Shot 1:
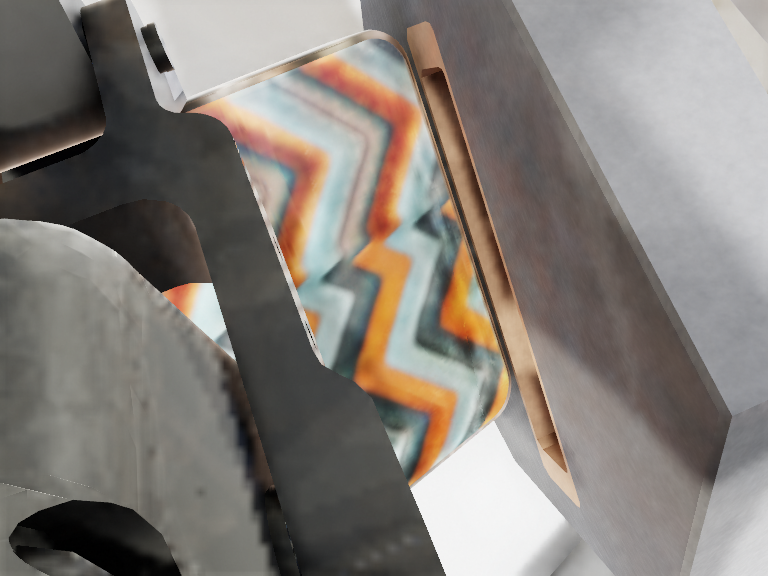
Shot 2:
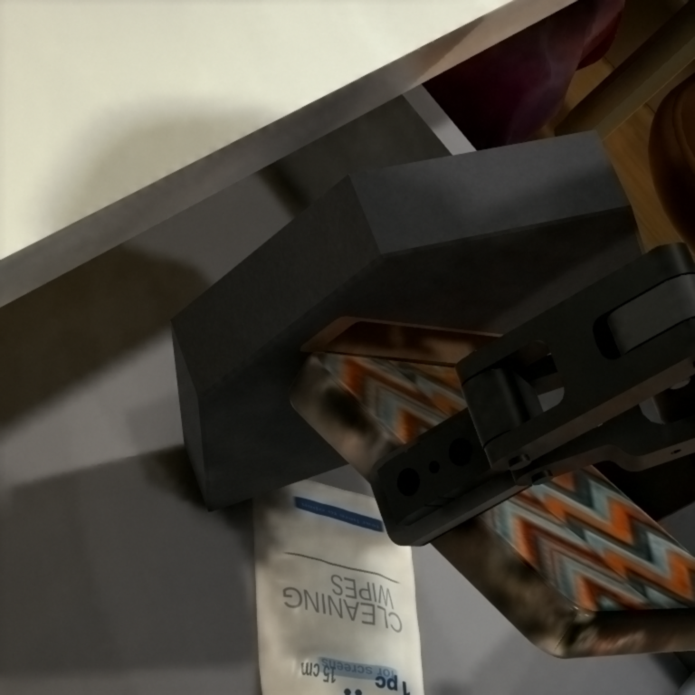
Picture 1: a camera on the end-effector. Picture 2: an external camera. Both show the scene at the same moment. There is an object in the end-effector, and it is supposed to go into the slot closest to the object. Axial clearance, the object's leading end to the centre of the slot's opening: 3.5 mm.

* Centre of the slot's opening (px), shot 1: [496, 279]
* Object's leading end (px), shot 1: [442, 225]
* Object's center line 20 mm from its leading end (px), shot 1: [368, 270]
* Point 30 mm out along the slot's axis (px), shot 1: [349, 340]
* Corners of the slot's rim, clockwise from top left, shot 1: [418, 69], [441, 66], [569, 476], [538, 445]
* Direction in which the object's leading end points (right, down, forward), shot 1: [0.73, -0.46, 0.51]
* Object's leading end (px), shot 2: [385, 379]
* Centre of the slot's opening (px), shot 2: [439, 346]
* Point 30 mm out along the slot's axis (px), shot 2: [480, 445]
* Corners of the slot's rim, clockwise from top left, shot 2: [318, 350], [357, 320], [550, 342], [512, 368]
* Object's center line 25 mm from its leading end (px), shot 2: [445, 435]
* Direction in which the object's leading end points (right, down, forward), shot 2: [-0.61, -0.57, 0.55]
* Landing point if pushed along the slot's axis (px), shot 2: [381, 368]
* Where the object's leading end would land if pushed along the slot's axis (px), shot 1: [458, 219]

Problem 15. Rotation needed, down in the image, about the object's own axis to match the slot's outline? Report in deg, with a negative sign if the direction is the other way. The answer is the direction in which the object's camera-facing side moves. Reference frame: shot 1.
-2

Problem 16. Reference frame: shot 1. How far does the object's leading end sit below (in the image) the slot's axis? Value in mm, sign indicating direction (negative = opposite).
-13.7

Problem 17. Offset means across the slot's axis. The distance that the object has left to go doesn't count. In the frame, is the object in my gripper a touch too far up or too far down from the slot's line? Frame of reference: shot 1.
up

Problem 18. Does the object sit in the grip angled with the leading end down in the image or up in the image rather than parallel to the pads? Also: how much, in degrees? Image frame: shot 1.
0°

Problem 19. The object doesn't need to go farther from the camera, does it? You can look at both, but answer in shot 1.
No, it doesn't.

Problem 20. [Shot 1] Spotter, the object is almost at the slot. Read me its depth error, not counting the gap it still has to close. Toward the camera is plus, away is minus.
-9.6 mm

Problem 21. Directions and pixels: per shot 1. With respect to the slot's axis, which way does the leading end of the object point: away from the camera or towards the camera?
Away

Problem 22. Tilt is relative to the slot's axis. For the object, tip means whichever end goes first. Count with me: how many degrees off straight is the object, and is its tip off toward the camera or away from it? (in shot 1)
24 degrees, away from the camera.

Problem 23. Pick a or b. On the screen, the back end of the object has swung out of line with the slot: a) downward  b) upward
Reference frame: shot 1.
a

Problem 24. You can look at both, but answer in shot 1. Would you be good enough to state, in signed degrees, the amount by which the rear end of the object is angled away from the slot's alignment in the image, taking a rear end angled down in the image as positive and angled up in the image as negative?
+9°
